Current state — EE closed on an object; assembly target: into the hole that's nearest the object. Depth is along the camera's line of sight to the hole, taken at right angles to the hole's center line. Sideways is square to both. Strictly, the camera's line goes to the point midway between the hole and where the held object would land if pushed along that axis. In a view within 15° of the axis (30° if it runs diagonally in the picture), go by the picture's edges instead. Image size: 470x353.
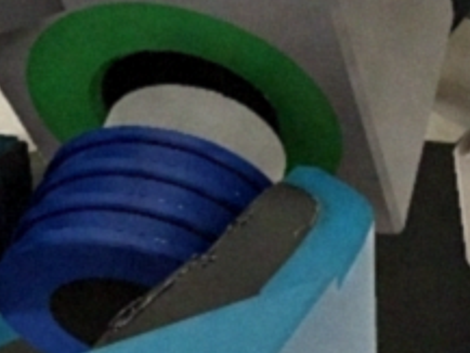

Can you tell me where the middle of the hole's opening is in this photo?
(187, 119)
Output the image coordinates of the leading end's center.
(199, 143)
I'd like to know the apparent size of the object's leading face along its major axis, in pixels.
183 px
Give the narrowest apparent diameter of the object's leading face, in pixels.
108 px
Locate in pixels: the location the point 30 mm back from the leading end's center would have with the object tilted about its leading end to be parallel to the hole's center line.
(145, 277)
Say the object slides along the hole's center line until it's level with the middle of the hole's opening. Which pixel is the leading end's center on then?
(208, 120)
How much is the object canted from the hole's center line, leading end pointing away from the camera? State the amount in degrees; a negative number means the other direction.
1
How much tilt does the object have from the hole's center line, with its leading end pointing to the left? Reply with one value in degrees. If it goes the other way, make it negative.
0
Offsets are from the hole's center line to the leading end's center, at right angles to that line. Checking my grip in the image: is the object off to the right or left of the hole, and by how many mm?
Right, 3.6 mm
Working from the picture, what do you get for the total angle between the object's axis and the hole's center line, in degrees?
1°
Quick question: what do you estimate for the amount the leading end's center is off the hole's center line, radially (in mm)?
4.0 mm
